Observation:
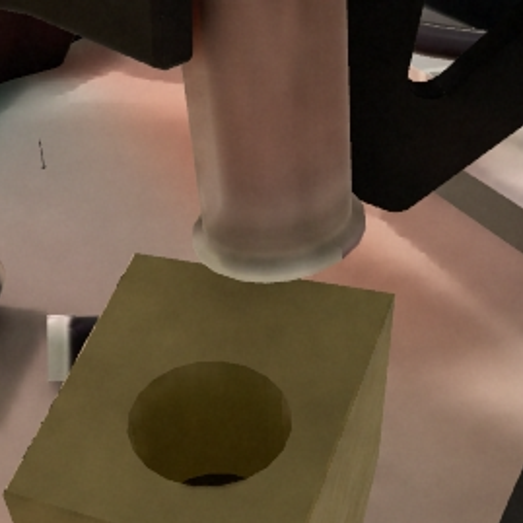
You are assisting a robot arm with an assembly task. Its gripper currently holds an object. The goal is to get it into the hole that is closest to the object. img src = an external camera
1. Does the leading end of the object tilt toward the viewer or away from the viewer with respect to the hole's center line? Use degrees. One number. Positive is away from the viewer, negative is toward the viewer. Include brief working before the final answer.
Leading end at (277, 237)
20 mm back along its center line: (264, 72)
If it were straight, that would be at (274, 87)
The difference has a component of 18.8 px away from the viewer
At about 6.05 px/mm, that's 18.8 / 6.05 = 3.1 mm
Its rear end leans asin(3.1 / 20) = 9° that way, so its leading end points toward the viewer
=> -9
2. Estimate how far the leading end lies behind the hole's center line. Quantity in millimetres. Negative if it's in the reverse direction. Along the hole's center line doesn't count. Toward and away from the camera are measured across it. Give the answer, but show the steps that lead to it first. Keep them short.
Leading end at (277, 237), hole at (207, 421)
Gap along the axis ≈ 24.9 mm
Pushed straight in, it lands at (279, 377)
Its miss has a component of 39.4 px away from the viewer
Scale that way ≈ 6.01 px/mm
Offset = 39.4 / 6.01 = 6.6 mm
=> +6.6
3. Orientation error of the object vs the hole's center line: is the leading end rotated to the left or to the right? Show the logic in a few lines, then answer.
Leading end at (277, 237)
20 mm back along its center line: (264, 72)
If it were straight, that would be at (274, 87)
The difference has a component of 8.9 px to the left
At about 10.73 px/mm, that's 8.9 / 10.73 = 0.8 mm
Its rear end leans asin(0.8 / 20) = 2° that way, so its leading end points to the right
=> Right
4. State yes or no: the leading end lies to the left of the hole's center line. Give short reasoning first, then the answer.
Leading end at (277, 237), hole at (207, 421)
Gap along the axis ≈ 24.9 mm
Pushed straight in, it lands at (279, 377)
Its miss has a component of 74.7 px to the right
Scale that way ≈ 8.1 px/mm
Offset = 74.7 / 8.1 = 9.2 mm
=> No
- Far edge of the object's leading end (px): (273, 193)
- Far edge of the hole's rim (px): (205, 360)
